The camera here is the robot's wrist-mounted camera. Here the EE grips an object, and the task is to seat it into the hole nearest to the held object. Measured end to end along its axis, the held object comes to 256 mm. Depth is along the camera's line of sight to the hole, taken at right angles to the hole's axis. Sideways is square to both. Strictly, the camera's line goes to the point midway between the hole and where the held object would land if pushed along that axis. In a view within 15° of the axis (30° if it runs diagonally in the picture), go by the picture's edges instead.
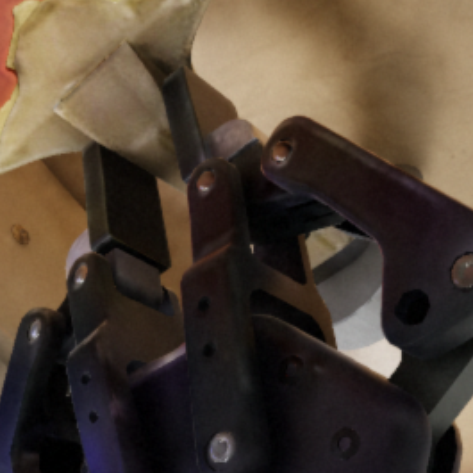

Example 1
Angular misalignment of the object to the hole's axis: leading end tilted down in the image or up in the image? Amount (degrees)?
down, 0.6 degrees
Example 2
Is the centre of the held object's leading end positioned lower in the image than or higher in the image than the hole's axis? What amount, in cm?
higher, 0.20 cm
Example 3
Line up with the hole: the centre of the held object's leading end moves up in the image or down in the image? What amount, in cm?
down, 0.20 cm
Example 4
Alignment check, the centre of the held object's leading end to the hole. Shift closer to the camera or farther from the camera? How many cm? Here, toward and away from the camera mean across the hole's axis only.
farther, 0.16 cm
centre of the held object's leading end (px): (321, 233)
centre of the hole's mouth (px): (323, 242)
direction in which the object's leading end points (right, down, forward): [0.65, 0.48, 0.60]
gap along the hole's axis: 0.51 cm
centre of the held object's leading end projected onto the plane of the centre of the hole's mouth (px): (329, 239)
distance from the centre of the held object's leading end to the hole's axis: 0.26 cm
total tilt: 0.9 degrees
